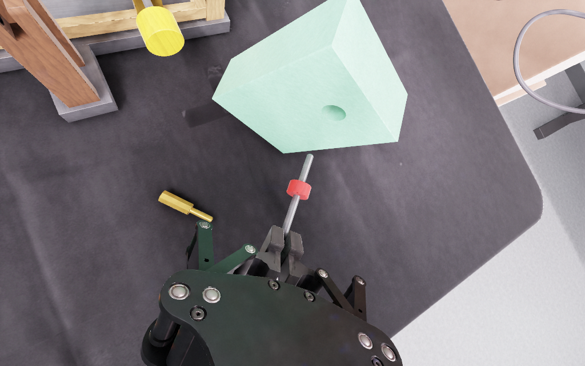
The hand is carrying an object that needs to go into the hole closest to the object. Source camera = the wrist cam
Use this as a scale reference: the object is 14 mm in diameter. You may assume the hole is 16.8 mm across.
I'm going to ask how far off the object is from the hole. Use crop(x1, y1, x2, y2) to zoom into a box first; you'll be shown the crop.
crop(230, 70, 410, 250)
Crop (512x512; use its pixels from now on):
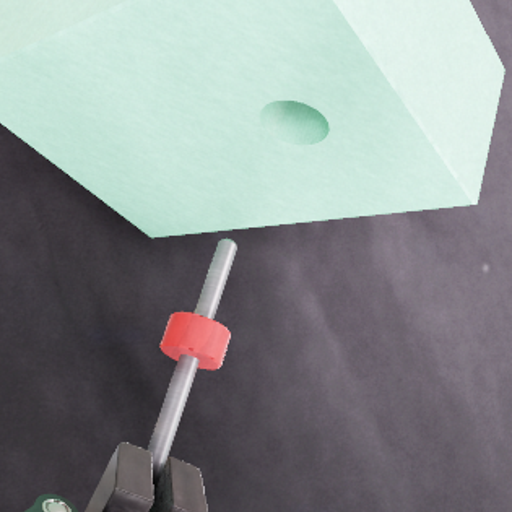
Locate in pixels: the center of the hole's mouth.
(293, 123)
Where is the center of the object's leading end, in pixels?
(229, 241)
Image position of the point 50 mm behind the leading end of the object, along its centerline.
(158, 450)
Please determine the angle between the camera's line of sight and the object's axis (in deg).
66°
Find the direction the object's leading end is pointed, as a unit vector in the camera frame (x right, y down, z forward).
[0.32, -0.91, 0.28]
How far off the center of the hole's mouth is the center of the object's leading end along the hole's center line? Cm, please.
3.18 cm
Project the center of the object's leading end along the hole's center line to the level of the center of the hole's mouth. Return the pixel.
(265, 127)
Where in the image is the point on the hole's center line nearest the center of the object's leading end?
(257, 241)
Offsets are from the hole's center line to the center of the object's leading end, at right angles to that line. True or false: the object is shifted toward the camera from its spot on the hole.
False
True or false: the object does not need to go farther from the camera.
True
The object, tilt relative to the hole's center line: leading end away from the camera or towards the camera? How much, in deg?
Towards, 1°
